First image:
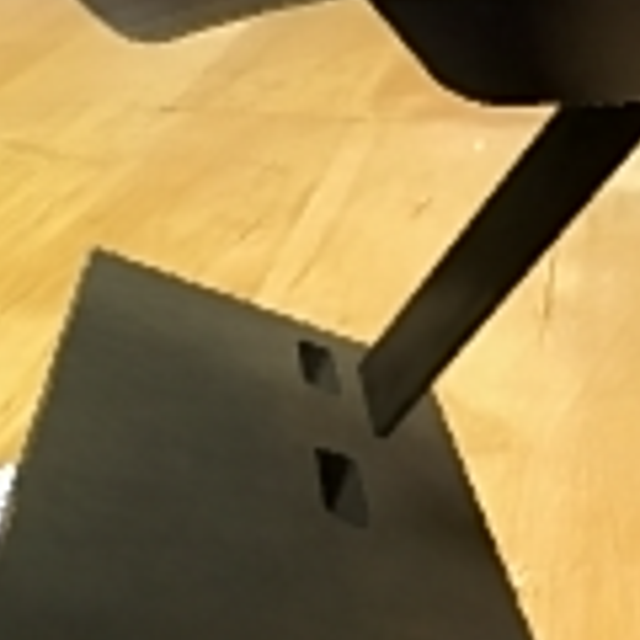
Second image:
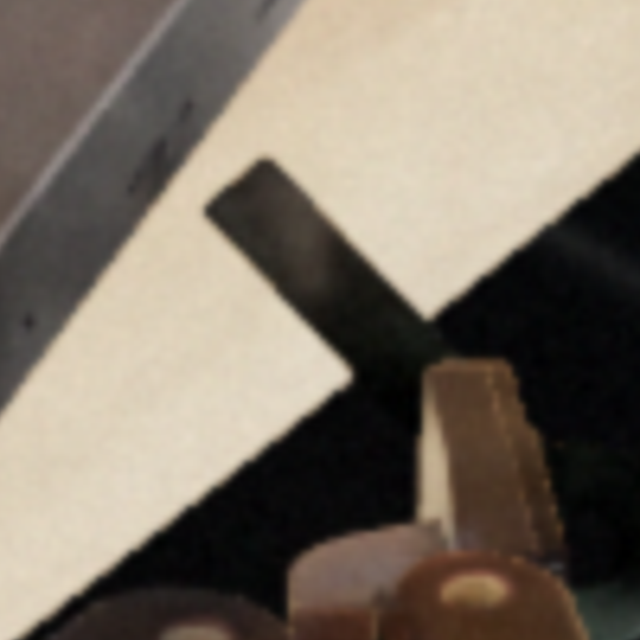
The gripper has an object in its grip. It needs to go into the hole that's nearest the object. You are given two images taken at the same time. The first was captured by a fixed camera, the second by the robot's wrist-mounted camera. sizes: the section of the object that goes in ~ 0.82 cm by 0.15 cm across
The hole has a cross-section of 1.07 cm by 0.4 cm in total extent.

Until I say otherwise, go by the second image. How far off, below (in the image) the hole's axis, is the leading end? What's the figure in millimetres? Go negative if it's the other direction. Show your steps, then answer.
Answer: Leading end at [231, 179], hole at [162, 143]
Gap along the axis ≈ 7.3 mm
Pushed straight in, it lands at [163, 137]
Its miss has a component of 5.7 px toward the top of the picture
Scale that way ≈ 11.19 px/mm
Offset = 5.7 / 11.19 = 0.5 mm
So: -0.5
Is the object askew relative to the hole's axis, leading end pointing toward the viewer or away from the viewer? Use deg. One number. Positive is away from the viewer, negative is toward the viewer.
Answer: 0
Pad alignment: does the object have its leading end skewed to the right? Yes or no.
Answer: No
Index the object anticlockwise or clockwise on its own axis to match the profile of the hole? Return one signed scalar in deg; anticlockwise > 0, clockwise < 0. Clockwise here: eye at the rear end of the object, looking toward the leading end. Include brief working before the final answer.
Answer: Across its leading end, its midline runs from [199, 209] to [263, 150]
Matched to the hole, that would run from [200, 206] to [262, 153]
So it's rolled about 12° anticlockwise
So: -12
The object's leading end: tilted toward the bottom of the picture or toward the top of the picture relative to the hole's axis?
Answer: Up
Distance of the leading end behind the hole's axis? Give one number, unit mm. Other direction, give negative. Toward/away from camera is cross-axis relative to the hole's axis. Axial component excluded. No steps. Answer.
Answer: -1.1
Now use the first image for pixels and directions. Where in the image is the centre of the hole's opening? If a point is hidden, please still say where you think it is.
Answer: [342, 486]
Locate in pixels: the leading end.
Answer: [366, 405]
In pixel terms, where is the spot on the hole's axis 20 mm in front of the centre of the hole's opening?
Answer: [457, 261]
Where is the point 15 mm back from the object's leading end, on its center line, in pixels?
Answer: [484, 256]
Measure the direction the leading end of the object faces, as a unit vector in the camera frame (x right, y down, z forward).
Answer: [-0.47, 0.65, 0.59]
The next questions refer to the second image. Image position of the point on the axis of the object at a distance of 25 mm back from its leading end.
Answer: [428, 384]
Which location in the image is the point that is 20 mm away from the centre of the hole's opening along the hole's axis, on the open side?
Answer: [351, 260]
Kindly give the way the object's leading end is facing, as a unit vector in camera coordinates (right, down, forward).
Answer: [-0.68, -0.72, 0.11]
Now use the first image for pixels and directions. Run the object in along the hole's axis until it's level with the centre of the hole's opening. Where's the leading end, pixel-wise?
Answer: [328, 481]
